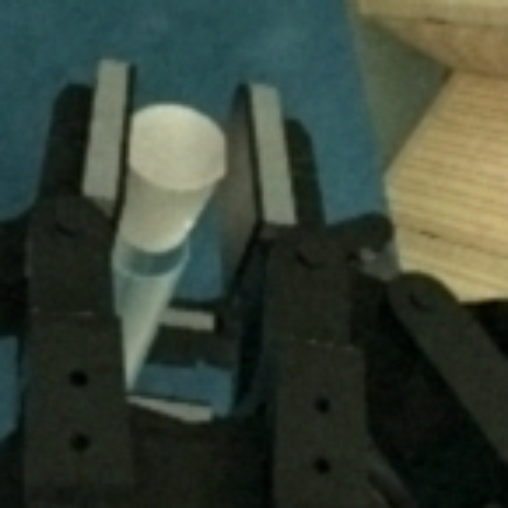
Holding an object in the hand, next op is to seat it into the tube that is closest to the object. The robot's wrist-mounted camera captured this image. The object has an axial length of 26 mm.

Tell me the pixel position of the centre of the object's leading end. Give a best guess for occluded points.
[150, 223]
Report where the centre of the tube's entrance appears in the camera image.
[144, 240]
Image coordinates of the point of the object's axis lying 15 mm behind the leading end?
[164, 180]
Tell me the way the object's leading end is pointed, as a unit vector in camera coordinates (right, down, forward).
[-0.18, 0.65, 0.74]
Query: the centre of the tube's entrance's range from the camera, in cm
21.6 cm
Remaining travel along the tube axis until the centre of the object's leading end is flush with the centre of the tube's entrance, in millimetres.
15.1 mm
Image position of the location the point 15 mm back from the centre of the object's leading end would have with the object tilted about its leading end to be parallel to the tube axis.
[166, 179]
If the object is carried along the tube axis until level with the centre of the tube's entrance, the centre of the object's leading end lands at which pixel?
[136, 262]
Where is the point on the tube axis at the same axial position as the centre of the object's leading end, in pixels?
[158, 200]
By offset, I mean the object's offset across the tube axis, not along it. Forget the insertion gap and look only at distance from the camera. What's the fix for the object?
Move it away from the camera.
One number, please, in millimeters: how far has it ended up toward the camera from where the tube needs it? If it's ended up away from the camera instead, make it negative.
+6.5 mm
